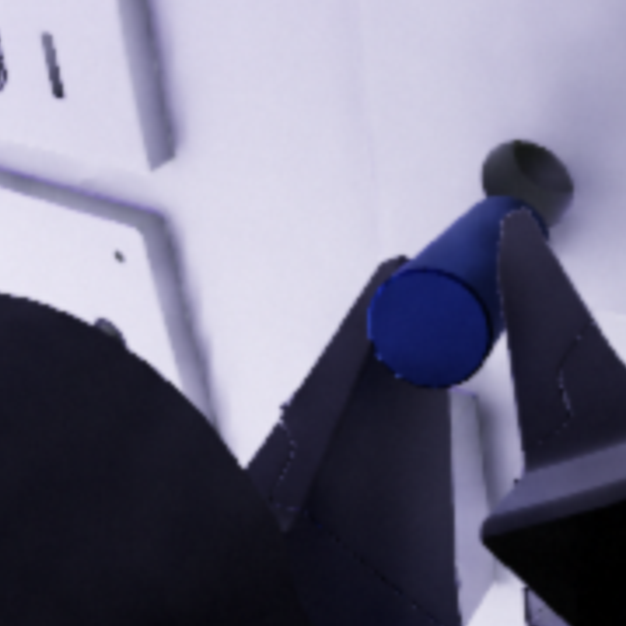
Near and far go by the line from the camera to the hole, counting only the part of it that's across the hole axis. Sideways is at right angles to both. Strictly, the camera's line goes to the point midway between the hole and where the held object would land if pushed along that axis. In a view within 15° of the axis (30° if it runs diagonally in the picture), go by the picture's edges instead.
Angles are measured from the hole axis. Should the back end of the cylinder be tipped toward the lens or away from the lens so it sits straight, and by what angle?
Away from the lens, 22°
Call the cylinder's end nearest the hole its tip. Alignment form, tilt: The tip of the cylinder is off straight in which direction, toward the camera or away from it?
The tip is off straight by 22° away from the camera.
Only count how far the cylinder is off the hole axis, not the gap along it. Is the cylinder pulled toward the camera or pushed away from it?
pushed
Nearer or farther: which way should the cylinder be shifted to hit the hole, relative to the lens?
Nearer
